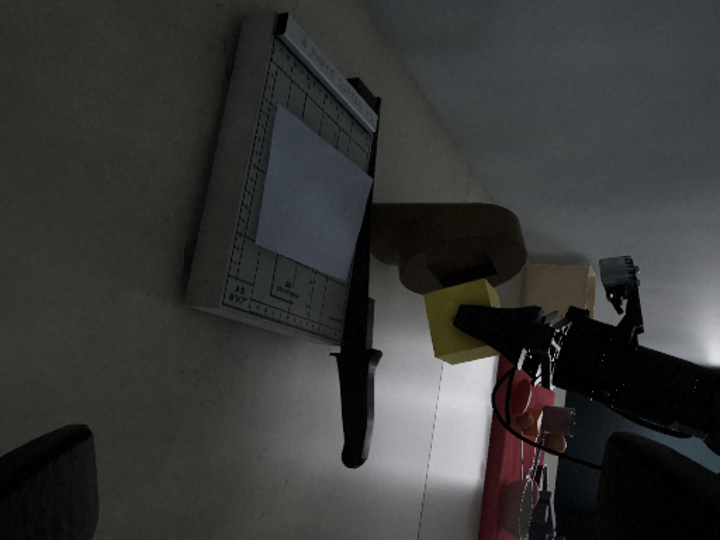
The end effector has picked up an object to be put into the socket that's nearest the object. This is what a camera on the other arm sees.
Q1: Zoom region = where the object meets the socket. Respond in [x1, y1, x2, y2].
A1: [320, 170, 560, 410]
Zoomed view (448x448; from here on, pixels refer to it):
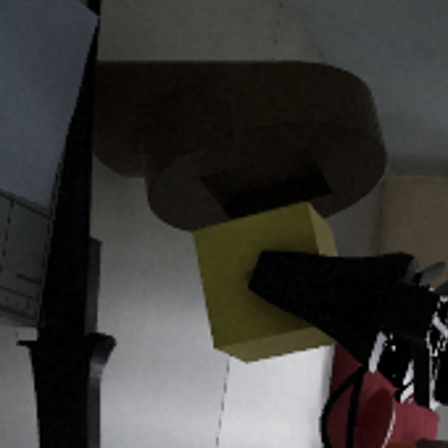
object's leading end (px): (263, 229)
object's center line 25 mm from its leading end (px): (273, 275)
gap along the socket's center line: 38 mm
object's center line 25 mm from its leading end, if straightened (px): (272, 273)
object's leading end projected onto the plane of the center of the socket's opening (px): (251, 165)
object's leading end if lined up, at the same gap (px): (279, 247)
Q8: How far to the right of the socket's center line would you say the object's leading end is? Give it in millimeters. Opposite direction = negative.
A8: -6
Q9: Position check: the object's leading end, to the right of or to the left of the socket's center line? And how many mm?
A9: 6 mm left
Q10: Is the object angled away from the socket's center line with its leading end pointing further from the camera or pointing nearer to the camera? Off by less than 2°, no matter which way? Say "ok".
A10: nearer
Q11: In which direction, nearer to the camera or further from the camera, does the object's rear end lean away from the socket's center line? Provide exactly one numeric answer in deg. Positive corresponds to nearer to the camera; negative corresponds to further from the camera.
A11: -9
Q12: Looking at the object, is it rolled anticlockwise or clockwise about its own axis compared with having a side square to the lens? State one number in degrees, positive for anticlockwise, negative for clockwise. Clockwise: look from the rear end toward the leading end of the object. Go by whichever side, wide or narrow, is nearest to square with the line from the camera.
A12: 11
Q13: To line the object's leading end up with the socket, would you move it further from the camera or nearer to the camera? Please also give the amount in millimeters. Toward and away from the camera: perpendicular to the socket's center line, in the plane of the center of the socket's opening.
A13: Can't tell exactly from this view: probably between 20 mm further and 35 mm further. A closer look or another angle would help.
